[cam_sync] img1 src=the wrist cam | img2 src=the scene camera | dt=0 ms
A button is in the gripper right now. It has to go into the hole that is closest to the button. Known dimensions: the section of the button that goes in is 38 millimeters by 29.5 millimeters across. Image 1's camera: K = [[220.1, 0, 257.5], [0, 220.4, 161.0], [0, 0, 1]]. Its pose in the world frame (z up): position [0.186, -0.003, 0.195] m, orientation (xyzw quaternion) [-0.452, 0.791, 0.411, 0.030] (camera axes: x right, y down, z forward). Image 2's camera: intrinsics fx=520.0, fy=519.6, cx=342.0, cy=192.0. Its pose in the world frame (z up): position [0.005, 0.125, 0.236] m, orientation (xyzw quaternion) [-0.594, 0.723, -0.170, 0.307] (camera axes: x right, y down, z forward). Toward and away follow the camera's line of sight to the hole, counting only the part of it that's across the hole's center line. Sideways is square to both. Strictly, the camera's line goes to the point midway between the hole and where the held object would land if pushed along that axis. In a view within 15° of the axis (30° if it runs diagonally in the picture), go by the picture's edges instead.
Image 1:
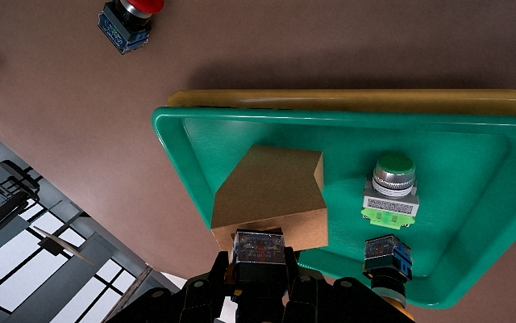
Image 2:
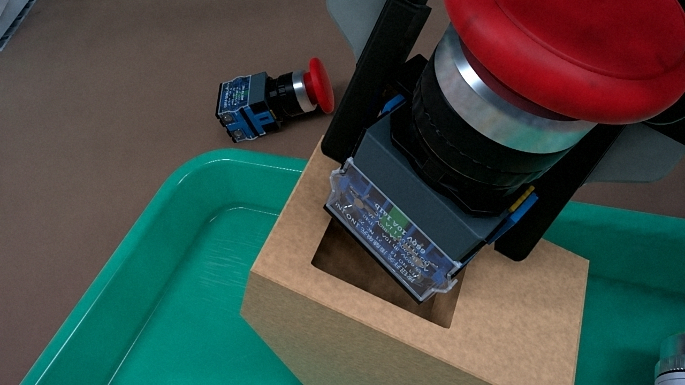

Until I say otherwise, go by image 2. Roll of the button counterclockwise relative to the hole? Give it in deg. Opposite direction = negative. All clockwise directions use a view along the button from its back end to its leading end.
-22.9

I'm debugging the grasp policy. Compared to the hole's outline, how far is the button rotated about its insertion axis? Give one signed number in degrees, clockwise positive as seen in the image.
22.9°

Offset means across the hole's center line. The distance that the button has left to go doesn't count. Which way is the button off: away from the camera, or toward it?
away

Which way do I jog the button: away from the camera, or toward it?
toward

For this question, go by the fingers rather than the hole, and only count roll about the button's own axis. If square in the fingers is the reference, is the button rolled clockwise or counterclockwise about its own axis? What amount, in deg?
clockwise, 15.7°
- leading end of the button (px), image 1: (256, 242)
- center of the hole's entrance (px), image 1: (259, 241)
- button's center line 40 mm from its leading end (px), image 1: (259, 299)
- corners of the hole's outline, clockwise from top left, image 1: (230, 233), (280, 224), (285, 247), (239, 255)
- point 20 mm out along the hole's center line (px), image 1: (260, 265)
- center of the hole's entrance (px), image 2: (397, 248)
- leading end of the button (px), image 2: (404, 223)
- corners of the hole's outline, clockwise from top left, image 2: (351, 174), (475, 233), (449, 330), (309, 265)
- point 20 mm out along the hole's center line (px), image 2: (425, 215)
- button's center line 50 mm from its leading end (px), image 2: (494, 107)
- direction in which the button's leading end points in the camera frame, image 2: [-0.23, 0.48, 0.84]
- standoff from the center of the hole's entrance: 4 mm
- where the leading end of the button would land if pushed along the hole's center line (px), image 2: (399, 230)
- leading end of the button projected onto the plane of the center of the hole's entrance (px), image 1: (256, 237)

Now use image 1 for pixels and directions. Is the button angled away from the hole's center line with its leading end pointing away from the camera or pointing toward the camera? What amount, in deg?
0.0°
